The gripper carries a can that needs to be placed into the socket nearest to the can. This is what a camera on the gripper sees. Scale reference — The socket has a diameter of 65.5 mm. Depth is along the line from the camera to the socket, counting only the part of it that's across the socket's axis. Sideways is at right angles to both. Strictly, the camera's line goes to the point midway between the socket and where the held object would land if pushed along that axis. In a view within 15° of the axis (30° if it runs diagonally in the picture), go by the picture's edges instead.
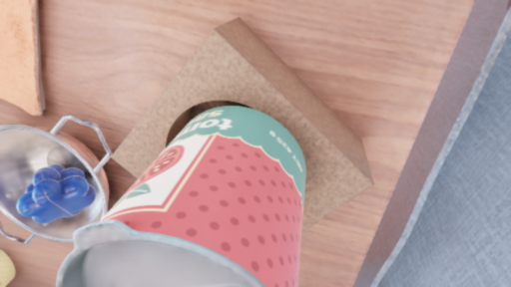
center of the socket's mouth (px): [227, 162]
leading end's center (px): [239, 167]
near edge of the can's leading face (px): [265, 112]
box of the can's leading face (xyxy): [176, 104, 306, 219]
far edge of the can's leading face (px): [217, 212]
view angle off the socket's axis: 34°
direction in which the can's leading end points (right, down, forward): [0.18, -0.46, 0.87]
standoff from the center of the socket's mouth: 4.6 mm
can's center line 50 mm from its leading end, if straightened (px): [208, 240]
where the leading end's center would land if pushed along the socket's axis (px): [241, 162]
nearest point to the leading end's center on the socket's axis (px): [225, 166]
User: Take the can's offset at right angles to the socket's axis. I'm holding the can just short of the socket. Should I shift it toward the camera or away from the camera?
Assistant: I should shift it away from the camera.
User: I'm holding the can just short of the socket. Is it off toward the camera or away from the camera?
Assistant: It's off toward the camera.
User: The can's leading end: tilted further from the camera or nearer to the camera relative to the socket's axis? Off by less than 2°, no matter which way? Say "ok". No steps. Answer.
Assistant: ok
